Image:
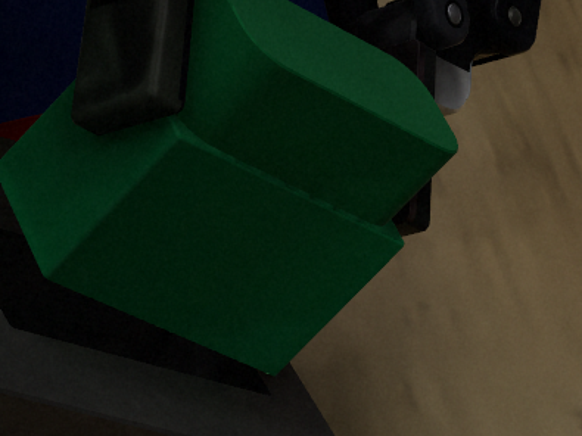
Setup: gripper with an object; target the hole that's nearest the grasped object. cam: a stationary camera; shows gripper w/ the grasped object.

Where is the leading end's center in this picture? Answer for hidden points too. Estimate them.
(136, 273)
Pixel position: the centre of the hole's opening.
(113, 306)
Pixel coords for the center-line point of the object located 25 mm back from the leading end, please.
(222, 183)
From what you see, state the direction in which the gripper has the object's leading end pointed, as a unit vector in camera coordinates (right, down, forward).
[-0.67, 0.67, 0.31]
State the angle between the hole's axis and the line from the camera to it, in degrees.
66
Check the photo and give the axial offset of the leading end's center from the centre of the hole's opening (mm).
9
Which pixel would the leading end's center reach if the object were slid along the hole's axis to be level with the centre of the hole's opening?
(109, 310)
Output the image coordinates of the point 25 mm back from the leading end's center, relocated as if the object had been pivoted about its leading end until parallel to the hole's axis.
(208, 174)
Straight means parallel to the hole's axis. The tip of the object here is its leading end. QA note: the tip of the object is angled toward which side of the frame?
Left
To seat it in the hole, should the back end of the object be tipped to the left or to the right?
left
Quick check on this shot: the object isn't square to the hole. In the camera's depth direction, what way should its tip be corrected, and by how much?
Away from the camera, 2°
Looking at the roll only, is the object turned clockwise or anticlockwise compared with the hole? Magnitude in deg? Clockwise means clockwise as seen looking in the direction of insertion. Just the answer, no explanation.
1° clockwise
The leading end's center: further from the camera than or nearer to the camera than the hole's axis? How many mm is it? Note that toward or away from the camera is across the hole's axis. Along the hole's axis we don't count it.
2 mm nearer
